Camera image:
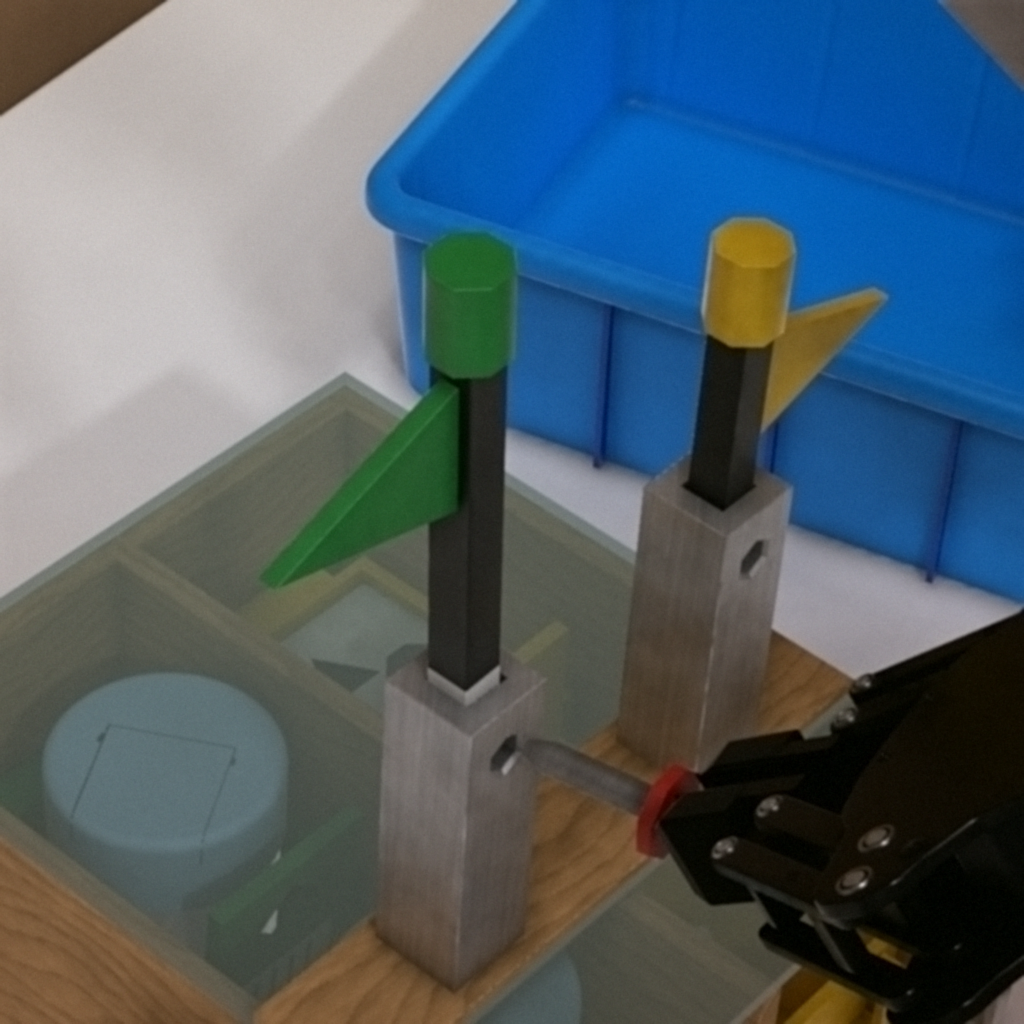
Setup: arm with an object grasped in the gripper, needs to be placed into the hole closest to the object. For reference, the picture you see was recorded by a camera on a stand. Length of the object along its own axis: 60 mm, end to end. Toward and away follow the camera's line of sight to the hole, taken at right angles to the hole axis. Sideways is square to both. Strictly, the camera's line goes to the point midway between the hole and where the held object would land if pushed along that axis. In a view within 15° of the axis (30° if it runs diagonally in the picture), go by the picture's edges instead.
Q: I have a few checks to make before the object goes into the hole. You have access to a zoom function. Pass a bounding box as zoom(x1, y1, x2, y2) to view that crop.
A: zoom(480, 650, 740, 910)
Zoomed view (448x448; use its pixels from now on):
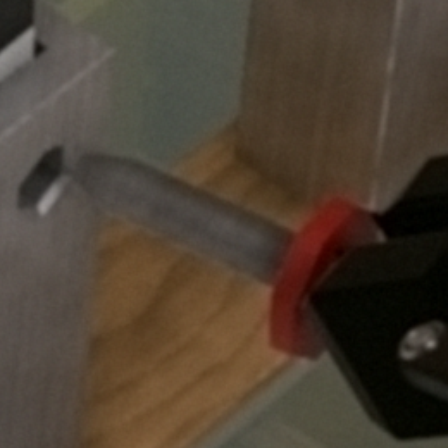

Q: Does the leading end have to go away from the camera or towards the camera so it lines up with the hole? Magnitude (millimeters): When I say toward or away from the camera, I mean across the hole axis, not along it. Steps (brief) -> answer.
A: Leading end at (79, 166), hole at (44, 181)
Gap along the axis ≈ 4.7 mm
Pushed straight in, it lands at (44, 143)
Its miss has a component of 21.6 px towards the camera
Scale that way ≈ 4.27 px/mm
Offset = 21.6 / 4.27 = 5.1 mm
So: away, 5.1 mm

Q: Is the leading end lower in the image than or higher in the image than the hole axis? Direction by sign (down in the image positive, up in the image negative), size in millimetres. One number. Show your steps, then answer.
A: Leading end at (79, 166), hole at (44, 181)
Gap along the axis ≈ 4.7 mm
Pushed straight in, it lands at (44, 143)
Its miss has a component of 31.9 px up in the image
Scale that way ≈ 10.0 px/mm
Offset = 31.9 / 10.0 = 3.2 mm
So: -3.2

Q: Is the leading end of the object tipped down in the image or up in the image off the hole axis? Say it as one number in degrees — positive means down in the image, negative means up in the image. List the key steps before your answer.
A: Leading end at (79, 166)
20 mm back along its center line: (250, 244)
If it were straight, that would be at (233, 270)
The difference has a component of 30.4 px up in the image
At about 10.24 px/mm, that's 30.4 / 10.24 = 3.0 mm
Its rear end leans asin(3.0 / 20) = 9° that way, so its leading end points down in the image
So: 9

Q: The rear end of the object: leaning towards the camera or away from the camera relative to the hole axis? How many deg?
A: away, 1°

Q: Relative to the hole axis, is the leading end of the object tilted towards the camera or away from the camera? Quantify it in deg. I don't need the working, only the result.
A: towards, 1°
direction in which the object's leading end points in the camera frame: [-0.83, -0.35, 0.43]
